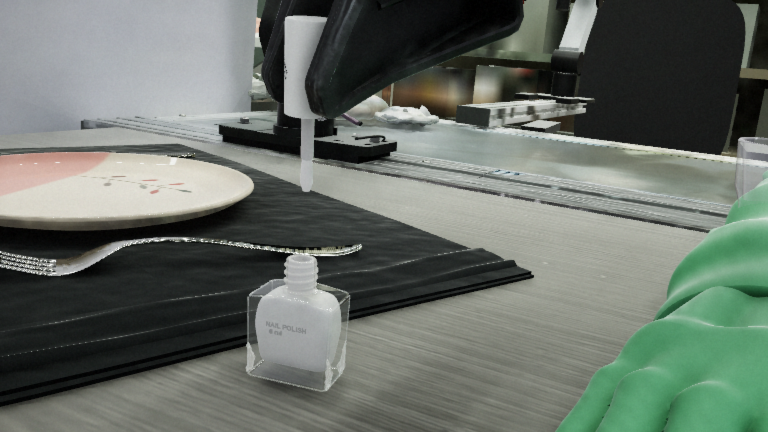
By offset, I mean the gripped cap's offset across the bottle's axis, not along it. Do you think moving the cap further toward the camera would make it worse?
No

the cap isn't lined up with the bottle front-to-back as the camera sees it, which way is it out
back, away from the camera

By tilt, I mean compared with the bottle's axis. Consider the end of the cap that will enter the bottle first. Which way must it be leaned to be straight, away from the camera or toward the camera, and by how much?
Toward the camera, 8°
